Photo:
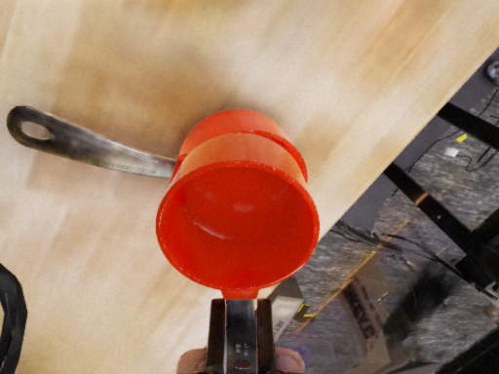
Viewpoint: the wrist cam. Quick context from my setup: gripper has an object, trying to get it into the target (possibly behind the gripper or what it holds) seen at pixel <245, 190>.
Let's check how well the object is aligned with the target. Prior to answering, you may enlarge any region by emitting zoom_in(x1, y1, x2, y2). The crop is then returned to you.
zoom_in(120, 0, 410, 290)
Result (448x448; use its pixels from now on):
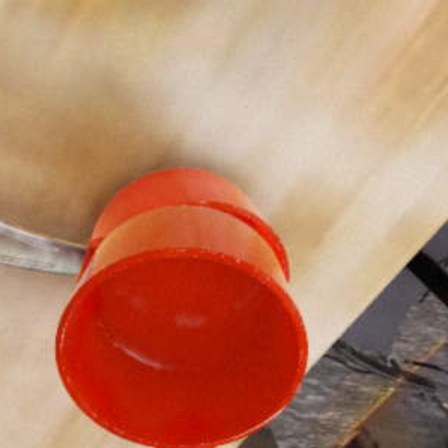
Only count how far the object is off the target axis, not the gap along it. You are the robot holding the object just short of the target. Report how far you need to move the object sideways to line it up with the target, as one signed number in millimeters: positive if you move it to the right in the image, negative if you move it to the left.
+3.0 mm
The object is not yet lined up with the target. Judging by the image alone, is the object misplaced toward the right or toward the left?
Toward the left
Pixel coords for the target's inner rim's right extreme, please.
(284, 264)
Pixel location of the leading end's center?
(185, 296)
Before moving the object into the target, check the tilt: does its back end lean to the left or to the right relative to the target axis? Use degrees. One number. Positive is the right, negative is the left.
-9.7
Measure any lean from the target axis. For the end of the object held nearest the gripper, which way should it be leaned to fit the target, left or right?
right
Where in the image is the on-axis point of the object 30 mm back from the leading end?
(183, 357)
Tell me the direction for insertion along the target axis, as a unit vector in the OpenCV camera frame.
[-0.21, -0.56, 0.81]
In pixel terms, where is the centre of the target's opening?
(194, 294)
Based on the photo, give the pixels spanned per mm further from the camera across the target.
2.2
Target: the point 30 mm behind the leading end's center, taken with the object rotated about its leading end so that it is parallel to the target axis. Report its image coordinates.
(206, 363)
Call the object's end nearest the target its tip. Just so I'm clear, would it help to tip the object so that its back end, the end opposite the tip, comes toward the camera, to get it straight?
No
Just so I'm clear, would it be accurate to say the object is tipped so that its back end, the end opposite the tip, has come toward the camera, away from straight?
Yes
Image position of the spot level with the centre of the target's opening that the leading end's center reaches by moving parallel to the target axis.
(172, 257)
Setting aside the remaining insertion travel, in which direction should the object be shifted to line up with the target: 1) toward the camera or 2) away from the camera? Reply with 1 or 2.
2
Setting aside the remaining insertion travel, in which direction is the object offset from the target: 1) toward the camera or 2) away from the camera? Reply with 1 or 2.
1
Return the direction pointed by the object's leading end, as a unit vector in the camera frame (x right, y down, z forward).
[-0.01, -0.49, 0.87]
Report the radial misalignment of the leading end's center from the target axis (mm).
18.2 mm
